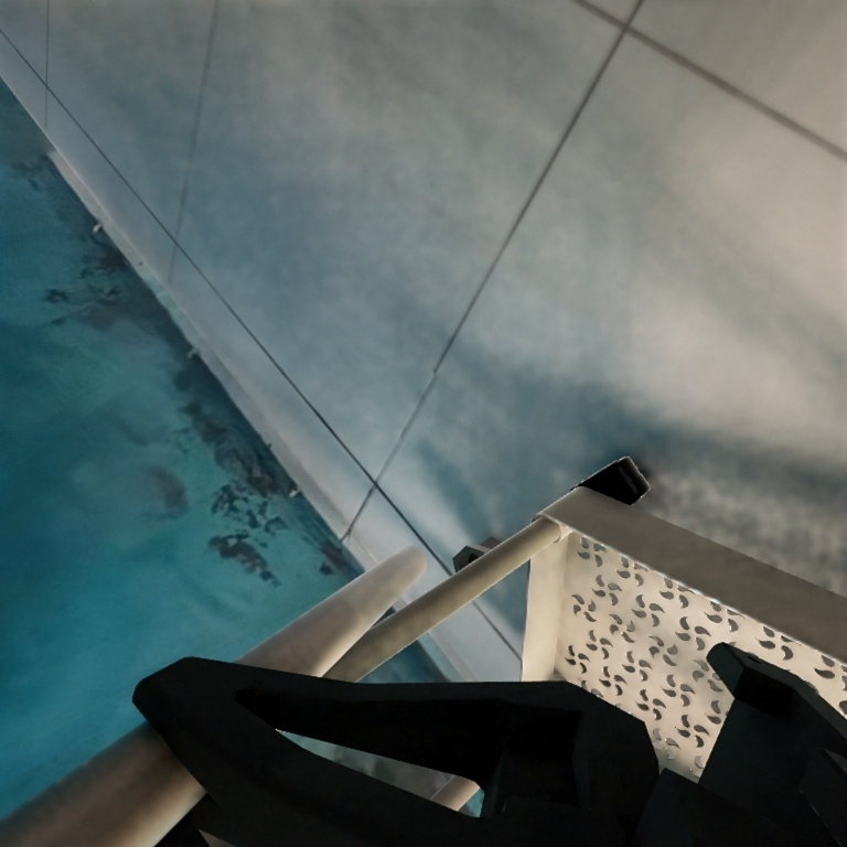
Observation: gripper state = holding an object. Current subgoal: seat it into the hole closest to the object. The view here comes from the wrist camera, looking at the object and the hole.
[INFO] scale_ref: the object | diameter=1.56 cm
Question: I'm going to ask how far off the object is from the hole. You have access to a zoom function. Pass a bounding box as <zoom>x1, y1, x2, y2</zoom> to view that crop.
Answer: <zoom>350, 450, 540, 640</zoom>
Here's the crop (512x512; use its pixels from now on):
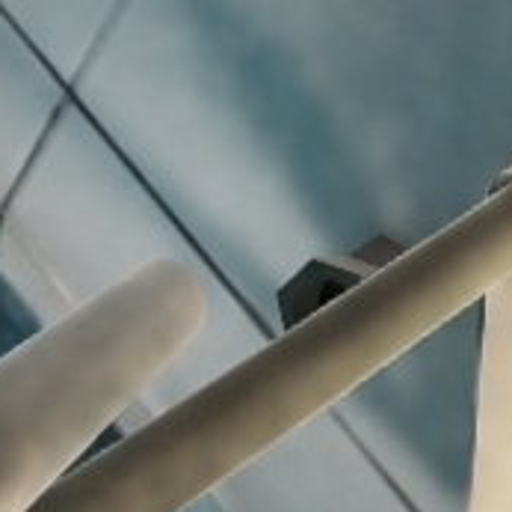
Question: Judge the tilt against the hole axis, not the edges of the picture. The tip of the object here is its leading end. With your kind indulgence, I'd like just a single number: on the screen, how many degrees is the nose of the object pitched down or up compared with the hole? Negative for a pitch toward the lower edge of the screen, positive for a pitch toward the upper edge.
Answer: +8.0°
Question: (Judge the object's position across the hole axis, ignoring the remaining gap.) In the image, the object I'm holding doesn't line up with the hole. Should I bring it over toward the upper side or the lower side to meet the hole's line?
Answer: lower
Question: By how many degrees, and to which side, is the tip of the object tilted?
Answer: 5.7° to the left
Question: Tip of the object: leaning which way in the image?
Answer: Left
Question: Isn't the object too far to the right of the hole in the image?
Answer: Yes
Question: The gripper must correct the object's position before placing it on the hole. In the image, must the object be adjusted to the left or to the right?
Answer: To the left
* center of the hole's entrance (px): (322, 309)
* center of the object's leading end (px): (163, 303)
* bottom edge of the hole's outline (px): (323, 342)
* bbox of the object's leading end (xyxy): [119, 258, 207, 349]
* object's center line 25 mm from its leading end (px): (128, 332)
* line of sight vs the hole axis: 13.1°
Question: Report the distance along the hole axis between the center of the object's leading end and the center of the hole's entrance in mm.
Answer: Unclear from nearly end-on: probably 126 to 172 mm. A look from the side would settle it.
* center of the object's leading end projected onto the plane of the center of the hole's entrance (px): (353, 281)
